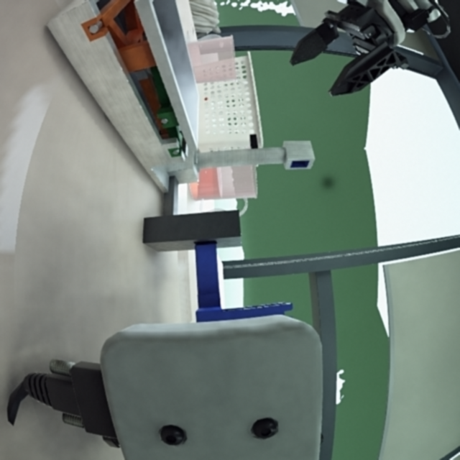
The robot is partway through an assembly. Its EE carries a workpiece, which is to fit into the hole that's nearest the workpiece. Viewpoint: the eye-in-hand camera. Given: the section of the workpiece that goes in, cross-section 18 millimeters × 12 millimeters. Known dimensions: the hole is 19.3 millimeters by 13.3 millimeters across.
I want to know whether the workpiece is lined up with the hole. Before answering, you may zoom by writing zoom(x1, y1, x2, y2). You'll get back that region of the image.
zoom(160, 230, 260, 330)
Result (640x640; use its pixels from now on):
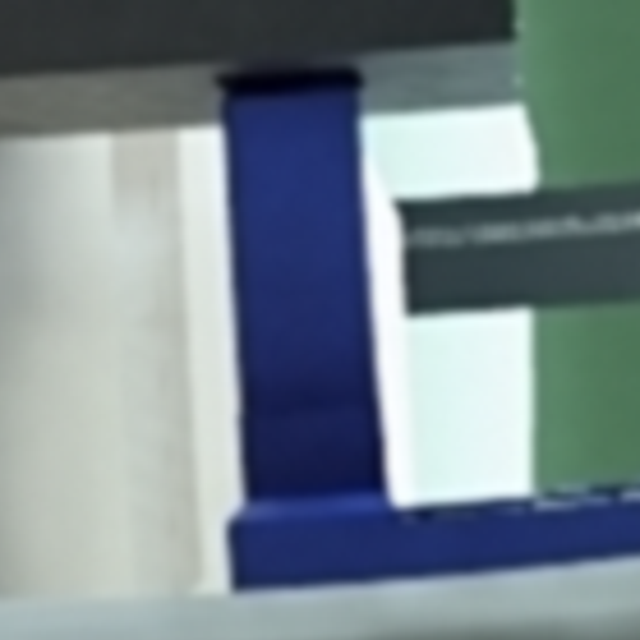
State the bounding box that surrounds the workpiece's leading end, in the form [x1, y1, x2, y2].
[219, 83, 359, 110]
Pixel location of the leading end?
(290,97)
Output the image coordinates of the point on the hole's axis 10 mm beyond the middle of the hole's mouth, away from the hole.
(292,156)
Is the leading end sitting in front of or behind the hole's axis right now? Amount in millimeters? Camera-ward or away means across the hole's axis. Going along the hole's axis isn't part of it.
Can't tell exactly from this view: somewhere between 9.0 mm in front and 2.0 mm behind. A closer look or another angle would help.
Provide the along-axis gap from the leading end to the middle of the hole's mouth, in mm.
1.9 mm
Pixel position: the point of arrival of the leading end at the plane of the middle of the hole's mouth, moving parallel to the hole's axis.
(290,83)
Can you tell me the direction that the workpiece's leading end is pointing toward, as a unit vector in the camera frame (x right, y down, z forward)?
[-0.08, -0.96, 0.26]
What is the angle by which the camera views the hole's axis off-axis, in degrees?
76°
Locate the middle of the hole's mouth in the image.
(290,83)
